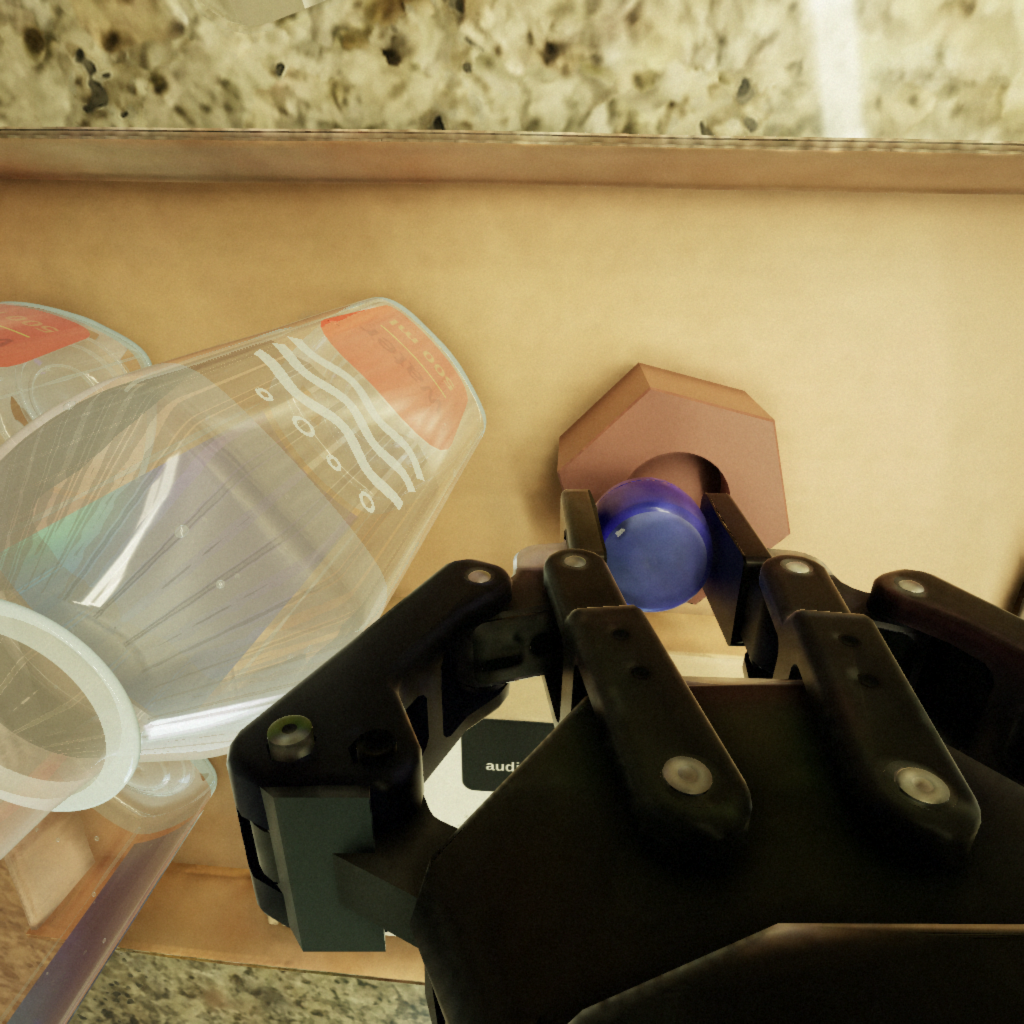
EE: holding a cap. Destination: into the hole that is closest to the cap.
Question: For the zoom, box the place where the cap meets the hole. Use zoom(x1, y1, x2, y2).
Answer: zoom(480, 360, 760, 640)
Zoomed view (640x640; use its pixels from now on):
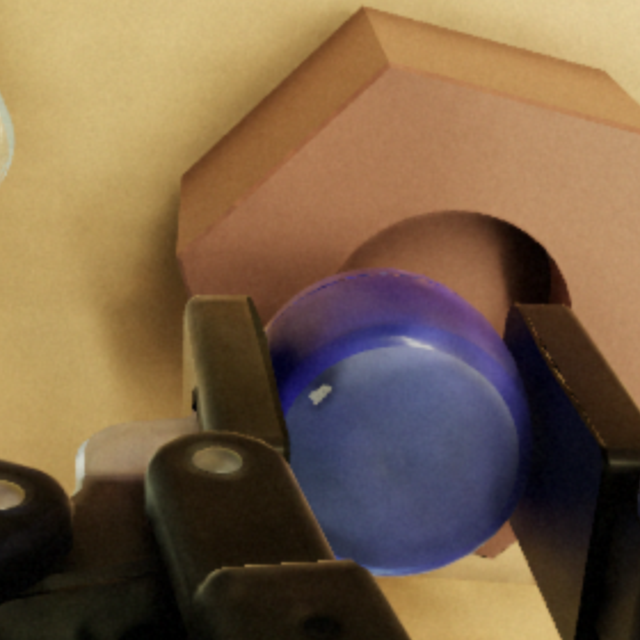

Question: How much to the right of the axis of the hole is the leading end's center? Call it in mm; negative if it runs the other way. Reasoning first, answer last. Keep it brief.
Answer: Leading end at (372, 388), hole at (444, 328)
Gap along the axis ≈ 21.0 mm
Pushed straight in, it lands at (357, 319)
Its miss has a component of 81.2 px left
Scale that way ≈ 7.96 px/mm
Offset = 81.2 / 7.96 = 10.2 mm
Final answer: -10.2

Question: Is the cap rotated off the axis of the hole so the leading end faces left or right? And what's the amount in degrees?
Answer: Left, 2 degrees

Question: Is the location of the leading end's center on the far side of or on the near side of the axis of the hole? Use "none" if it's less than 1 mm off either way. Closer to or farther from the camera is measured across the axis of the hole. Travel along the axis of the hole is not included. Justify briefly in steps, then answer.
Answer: Leading end at (372, 388), hole at (444, 328)
Gap along the axis ≈ 21.0 mm
Pushed straight in, it lands at (357, 319)
Its miss has a component of 33.0 px to the near side
Scale that way ≈ 7.15 px/mm
Offset = 33.0 / 7.15 = 4.6 mm
Final answer: Near side

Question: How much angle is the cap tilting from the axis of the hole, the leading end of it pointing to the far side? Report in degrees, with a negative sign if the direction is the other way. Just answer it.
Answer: 5

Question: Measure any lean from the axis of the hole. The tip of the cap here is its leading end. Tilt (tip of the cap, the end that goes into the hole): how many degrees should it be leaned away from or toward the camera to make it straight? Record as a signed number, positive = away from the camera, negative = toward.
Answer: -5°

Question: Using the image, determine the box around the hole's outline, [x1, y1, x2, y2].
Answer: [319, 210, 571, 439]

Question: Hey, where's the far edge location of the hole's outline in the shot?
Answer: (474, 434)

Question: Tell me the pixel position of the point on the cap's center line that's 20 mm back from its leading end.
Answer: (394, 453)

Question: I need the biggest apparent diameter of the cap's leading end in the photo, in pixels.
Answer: 259 px

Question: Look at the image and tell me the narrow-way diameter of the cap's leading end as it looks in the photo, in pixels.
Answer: 237 px

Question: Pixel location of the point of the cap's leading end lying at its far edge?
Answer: (407, 499)

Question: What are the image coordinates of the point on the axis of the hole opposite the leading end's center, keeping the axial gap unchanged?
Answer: (469, 398)
